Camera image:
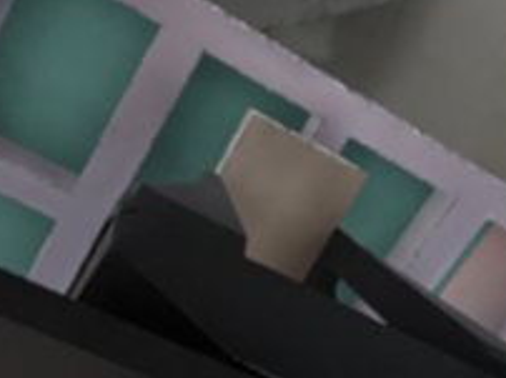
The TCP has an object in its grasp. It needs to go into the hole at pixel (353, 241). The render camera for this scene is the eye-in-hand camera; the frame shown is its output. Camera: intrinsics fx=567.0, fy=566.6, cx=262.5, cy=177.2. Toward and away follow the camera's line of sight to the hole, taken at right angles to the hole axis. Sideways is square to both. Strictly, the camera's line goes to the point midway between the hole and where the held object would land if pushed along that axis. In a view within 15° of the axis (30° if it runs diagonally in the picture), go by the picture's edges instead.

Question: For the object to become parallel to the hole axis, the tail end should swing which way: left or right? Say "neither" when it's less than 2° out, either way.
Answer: Left

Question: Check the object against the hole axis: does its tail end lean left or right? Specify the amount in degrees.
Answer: Right, 5°

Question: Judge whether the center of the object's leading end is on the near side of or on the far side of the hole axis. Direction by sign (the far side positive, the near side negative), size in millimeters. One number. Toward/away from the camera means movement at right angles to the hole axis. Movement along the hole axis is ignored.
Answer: -22.0

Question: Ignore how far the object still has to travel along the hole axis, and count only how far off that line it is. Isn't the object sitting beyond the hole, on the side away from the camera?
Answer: No

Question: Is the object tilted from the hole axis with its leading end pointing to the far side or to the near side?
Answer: Far side

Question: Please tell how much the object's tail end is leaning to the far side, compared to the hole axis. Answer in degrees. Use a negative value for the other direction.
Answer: -3

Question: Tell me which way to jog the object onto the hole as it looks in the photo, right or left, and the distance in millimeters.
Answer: Right, 23.6 millimeters

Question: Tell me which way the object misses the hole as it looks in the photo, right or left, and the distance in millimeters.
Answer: Left, 23.6 millimeters
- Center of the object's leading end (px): (261, 214)
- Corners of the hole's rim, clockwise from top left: (350, 135), (456, 198), (356, 334), (253, 283)
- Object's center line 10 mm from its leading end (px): (266, 225)
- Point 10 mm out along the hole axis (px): (361, 255)
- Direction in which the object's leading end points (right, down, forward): [-0.14, -0.24, 0.96]
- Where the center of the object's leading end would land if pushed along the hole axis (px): (260, 207)
